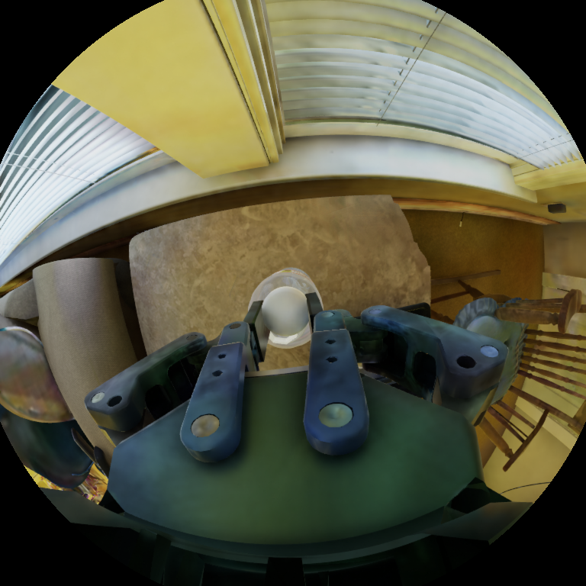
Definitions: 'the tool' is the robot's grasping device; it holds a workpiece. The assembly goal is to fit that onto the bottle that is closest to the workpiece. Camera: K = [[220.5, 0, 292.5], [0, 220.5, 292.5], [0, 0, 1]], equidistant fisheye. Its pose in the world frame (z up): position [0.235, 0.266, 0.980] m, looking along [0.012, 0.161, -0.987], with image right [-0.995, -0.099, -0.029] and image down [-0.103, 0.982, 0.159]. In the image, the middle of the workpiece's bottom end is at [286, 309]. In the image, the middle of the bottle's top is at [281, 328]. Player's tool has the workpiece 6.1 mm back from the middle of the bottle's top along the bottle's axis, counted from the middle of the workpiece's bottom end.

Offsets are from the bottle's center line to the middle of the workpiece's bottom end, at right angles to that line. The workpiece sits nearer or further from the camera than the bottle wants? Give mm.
Nearer, 14.2 mm.
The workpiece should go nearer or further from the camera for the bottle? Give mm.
Further, 14.2 mm.
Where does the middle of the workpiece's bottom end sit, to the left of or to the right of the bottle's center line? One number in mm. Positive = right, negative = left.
0.3
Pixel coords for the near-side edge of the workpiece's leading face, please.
[292, 286]
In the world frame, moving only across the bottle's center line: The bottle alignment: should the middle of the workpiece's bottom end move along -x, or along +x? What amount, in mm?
+x, 2.3 mm
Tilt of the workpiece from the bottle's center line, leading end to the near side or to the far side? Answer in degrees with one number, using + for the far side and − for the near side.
4.2
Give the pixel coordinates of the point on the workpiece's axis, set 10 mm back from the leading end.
[285, 312]
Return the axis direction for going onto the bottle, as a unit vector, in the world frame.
[0.00, 0.00, -1.00]
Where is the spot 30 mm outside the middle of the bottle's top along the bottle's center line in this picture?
[276, 346]
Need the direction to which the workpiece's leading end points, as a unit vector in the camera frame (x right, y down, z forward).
[0.00, -0.09, 1.00]
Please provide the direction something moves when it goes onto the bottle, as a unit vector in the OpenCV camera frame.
[0.03, -0.16, 0.99]
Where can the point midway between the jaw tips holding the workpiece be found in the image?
[287, 313]
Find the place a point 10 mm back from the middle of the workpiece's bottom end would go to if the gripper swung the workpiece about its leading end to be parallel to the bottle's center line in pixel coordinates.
[285, 314]
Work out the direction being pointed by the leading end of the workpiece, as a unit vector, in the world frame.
[0.02, 0.07, -1.00]
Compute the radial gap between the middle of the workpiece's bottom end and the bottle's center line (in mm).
14.2 mm
